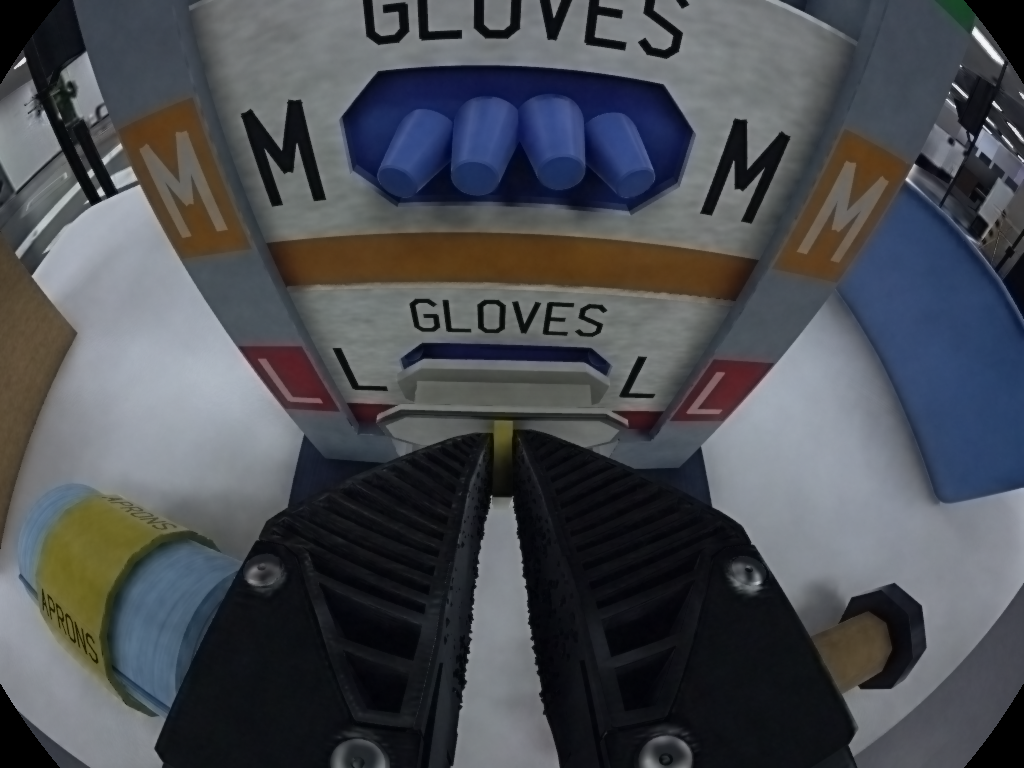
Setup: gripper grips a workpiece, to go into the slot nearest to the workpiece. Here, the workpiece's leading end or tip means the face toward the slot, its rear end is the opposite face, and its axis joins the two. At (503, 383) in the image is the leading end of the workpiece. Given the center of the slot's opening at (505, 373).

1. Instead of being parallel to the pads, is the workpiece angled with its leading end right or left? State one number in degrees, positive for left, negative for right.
0
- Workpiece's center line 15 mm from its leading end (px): (502, 443)
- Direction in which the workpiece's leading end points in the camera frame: [0.01, -0.91, 0.42]
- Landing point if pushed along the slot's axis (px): (503, 351)
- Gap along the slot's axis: 9.8 mm
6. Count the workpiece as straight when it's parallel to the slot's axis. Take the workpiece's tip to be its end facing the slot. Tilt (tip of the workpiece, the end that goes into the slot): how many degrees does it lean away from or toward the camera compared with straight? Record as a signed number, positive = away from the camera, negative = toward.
-8°
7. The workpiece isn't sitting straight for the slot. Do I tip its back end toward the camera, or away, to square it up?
Toward
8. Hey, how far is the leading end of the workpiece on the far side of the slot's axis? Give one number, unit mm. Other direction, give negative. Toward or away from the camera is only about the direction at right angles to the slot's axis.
-9.9
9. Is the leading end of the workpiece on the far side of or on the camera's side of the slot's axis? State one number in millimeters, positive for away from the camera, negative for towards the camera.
-9.9
